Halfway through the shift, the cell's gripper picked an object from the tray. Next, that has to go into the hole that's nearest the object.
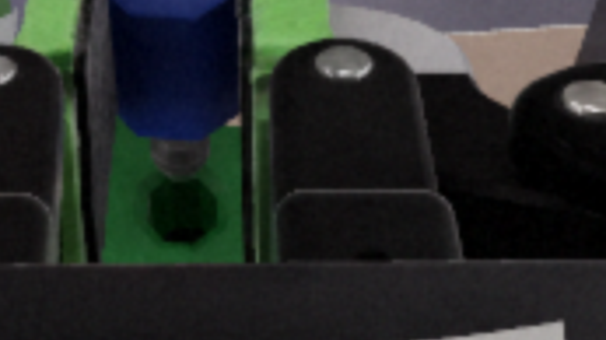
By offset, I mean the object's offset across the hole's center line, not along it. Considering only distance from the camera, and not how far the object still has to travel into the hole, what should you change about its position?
Move it farther from the camera
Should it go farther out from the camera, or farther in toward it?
Farther out from the camera, 3 mm.
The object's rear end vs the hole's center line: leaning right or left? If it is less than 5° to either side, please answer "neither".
neither
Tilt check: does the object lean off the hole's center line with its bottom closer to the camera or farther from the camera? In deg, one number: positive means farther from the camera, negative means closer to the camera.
-8.9
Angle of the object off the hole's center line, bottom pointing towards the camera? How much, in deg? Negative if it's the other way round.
8.9
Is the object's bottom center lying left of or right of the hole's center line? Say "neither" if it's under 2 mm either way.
neither
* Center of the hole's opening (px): (181, 205)
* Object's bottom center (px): (180, 170)
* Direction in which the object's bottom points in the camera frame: [0.06, 0.68, 0.73]
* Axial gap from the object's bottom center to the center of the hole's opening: 16 mm
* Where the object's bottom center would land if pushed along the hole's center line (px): (185, 225)
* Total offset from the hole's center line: 3 mm
